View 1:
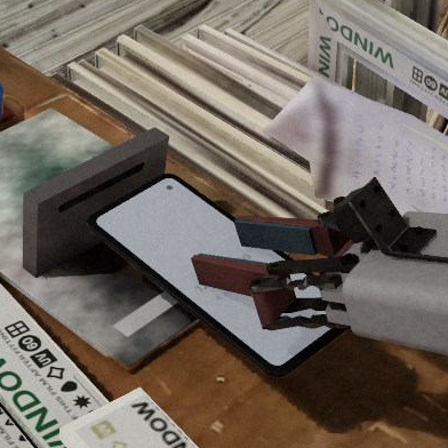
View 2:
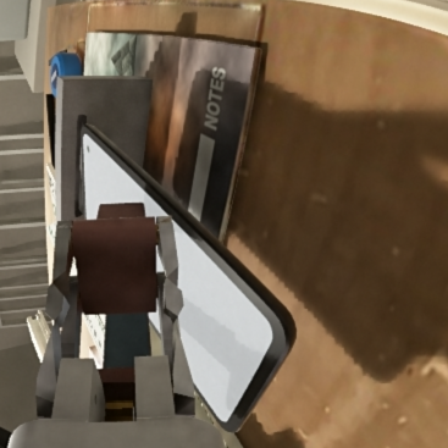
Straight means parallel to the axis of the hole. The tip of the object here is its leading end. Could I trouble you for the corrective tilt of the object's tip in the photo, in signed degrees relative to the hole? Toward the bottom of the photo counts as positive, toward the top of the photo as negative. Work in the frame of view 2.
+3°

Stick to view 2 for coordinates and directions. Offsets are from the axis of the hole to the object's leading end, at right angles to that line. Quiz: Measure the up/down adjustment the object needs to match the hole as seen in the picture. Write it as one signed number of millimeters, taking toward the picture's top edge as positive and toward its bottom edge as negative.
-3 mm

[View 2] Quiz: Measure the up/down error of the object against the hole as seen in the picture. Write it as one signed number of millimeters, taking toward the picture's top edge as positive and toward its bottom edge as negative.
+3 mm

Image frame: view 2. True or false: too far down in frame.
False

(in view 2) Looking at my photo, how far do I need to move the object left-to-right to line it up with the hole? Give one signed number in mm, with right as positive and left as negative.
+2 mm

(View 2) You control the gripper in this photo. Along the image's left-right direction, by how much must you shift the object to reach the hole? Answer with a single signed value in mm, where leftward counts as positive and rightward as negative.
-2 mm

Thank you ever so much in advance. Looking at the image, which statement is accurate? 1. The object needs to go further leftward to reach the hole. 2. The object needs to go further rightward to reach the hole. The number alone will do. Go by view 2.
2

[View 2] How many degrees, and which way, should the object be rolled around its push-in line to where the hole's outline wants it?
5° clockwise.

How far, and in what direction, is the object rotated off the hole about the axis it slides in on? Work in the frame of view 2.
5 degrees counterclockwise

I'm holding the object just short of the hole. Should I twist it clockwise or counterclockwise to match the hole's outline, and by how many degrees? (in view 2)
Clockwise, 5 degrees.
